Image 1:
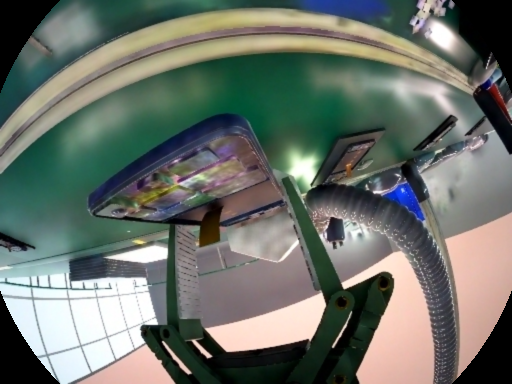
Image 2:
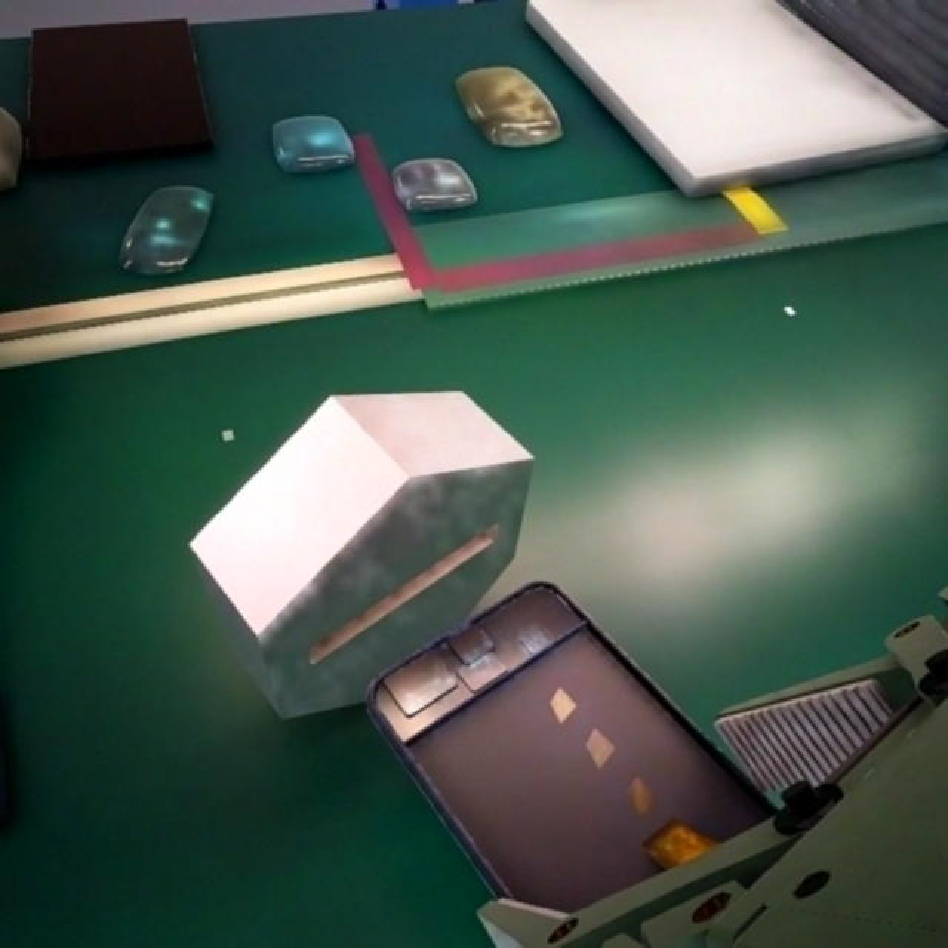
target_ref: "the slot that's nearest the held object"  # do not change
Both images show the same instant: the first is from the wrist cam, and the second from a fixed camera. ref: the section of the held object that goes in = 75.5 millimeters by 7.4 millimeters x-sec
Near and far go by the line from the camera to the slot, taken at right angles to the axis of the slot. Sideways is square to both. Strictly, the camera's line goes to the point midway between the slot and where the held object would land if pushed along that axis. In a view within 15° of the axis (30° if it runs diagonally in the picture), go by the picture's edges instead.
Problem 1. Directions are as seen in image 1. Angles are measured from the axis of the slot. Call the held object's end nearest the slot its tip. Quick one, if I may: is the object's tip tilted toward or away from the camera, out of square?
Away

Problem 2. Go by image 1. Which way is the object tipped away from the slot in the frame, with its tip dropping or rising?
rising
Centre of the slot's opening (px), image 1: (262, 214)
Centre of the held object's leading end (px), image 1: (255, 213)
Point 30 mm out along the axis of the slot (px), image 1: (253, 210)
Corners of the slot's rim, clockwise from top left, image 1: (232, 220), (290, 198), (293, 207), (235, 229)
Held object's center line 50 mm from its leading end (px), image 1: (242, 209)
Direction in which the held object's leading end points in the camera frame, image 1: [0.22, 0.18, 0.96]
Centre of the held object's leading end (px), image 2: (455, 630)
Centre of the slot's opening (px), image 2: (409, 590)
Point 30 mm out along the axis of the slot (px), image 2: (466, 654)
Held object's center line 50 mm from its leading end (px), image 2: (554, 749)
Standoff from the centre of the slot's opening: 22 mm
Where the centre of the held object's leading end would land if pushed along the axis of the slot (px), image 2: (414, 584)
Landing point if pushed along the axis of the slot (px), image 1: (261, 216)
